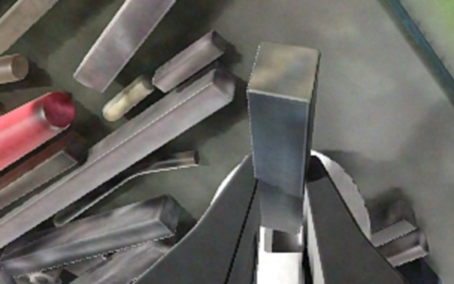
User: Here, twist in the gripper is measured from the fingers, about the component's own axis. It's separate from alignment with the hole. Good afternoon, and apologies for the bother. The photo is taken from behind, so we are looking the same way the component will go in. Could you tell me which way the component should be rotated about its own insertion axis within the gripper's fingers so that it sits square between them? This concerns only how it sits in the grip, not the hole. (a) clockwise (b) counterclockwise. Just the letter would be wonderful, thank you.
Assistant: b
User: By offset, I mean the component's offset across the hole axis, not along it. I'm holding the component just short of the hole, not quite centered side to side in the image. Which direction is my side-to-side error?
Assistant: Rightward.
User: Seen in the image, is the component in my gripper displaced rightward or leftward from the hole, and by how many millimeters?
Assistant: Rightward, 1 mm
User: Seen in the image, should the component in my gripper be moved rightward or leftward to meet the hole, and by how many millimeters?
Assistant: Leftward, 1 mm
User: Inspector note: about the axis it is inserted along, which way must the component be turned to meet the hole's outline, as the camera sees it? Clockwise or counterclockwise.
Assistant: counterclockwise
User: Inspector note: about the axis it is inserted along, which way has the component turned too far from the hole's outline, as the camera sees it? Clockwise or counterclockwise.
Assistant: clockwise
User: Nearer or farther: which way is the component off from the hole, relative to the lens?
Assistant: Nearer
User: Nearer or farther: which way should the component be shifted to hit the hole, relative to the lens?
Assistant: Farther
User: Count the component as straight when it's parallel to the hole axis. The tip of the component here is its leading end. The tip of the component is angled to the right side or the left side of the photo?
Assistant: It is angled to the left side.
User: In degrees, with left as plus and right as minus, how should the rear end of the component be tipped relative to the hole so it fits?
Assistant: +6°
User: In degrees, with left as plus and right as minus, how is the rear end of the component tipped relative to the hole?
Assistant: -6°
